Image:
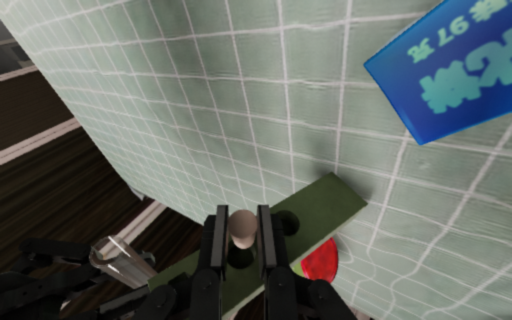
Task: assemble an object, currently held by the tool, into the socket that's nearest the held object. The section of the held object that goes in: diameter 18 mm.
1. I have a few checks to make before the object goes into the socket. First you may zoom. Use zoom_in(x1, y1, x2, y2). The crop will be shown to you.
zoom_in(200, 190, 300, 290)
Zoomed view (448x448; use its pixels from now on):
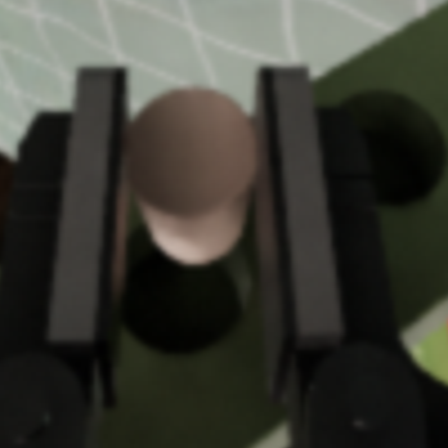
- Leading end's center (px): [197, 214]
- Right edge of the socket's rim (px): [249, 285]
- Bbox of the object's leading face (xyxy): [148, 166, 245, 264]
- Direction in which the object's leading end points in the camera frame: [-0.01, 0.63, 0.77]
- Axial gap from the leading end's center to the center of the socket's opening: 5.7 mm
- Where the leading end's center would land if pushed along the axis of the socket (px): [195, 227]
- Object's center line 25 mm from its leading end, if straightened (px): [204, 144]
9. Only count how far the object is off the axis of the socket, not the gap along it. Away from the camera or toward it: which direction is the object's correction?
Toward the camera.
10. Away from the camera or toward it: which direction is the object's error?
Away from the camera.
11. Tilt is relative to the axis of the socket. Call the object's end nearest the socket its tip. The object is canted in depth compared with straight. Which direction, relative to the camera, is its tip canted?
Away from the camera
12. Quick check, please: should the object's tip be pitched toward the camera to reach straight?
Yes
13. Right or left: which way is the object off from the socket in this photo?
It's off to the right.
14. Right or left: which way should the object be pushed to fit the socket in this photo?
It should be pushed to the left.
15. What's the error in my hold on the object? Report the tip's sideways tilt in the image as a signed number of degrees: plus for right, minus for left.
4°
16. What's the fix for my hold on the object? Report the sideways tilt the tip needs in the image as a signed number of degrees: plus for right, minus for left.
-4°
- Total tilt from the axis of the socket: 5 degrees
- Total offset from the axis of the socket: 8.7 mm
